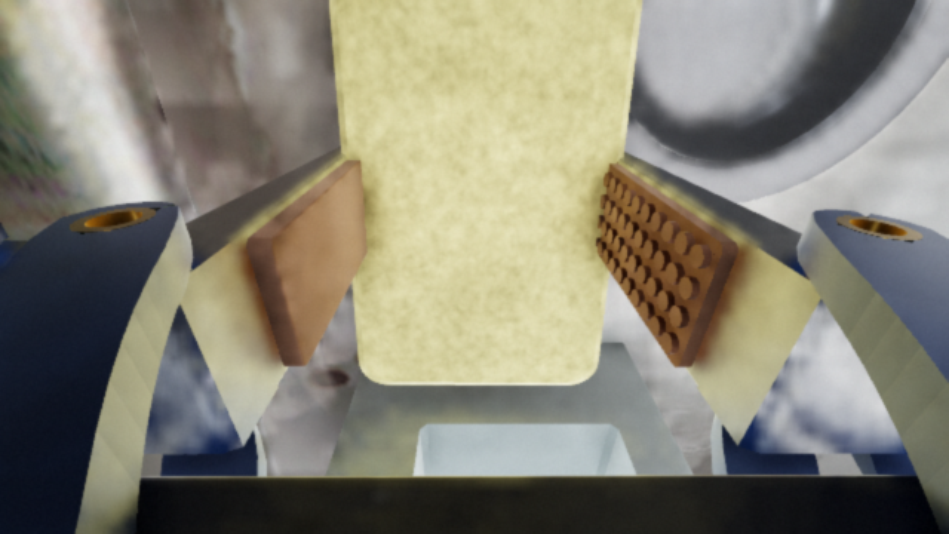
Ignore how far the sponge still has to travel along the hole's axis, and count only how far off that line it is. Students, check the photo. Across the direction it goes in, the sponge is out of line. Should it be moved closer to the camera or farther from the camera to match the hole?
Closer

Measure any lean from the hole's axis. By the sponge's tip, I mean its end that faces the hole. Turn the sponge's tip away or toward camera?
away

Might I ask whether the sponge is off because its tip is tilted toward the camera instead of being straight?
Yes

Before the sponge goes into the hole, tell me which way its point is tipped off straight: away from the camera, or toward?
Toward

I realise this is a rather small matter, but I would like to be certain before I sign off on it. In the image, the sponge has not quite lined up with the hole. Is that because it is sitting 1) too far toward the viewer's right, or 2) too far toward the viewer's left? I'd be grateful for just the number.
2

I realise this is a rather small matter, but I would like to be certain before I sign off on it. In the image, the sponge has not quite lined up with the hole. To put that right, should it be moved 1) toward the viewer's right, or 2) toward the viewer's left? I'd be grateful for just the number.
1

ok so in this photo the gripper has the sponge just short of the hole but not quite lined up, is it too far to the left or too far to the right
too far to the left
